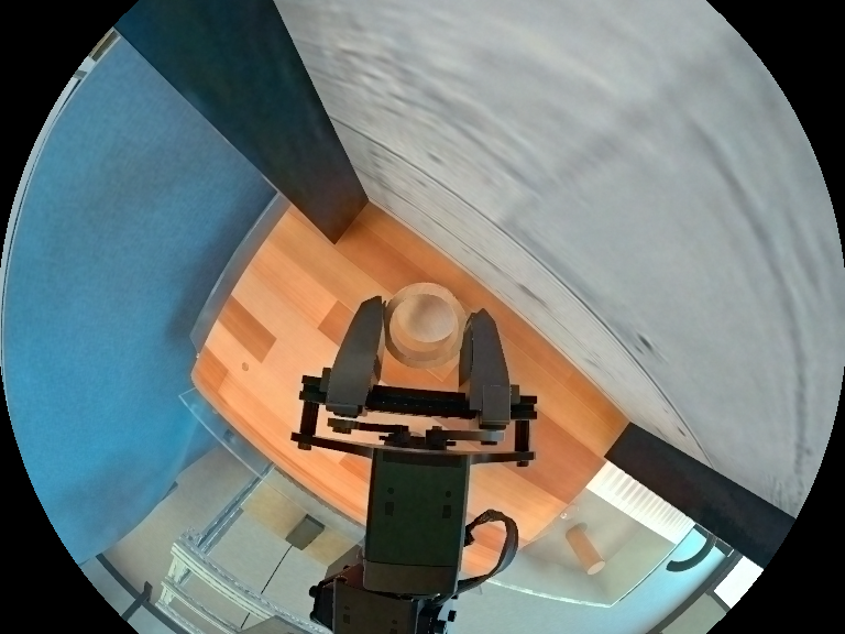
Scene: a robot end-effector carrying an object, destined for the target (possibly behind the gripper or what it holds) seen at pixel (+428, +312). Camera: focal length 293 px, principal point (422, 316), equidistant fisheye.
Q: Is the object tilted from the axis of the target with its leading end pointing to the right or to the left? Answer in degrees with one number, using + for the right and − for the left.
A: -1
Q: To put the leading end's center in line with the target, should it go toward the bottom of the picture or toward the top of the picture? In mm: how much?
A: up, 4 mm
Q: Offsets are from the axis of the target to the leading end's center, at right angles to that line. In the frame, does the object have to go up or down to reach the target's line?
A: It has to go up in the frame.
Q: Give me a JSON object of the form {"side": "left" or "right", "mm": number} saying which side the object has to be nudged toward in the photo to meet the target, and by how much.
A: {"side": "right", "mm": 3}
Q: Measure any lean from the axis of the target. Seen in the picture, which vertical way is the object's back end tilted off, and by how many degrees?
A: Down, 8°
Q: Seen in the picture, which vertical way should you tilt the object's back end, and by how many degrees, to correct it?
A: Up, 8°
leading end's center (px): (423, 322)
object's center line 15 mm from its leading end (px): (424, 328)
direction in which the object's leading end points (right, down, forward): [-0.02, -0.18, 0.98]
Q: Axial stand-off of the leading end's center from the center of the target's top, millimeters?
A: Unclear when looking along the axis: probably 18 to 37 mm. A side view would help.
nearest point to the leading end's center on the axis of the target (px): (429, 314)
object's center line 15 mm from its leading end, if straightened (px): (423, 324)
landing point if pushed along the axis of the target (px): (422, 319)
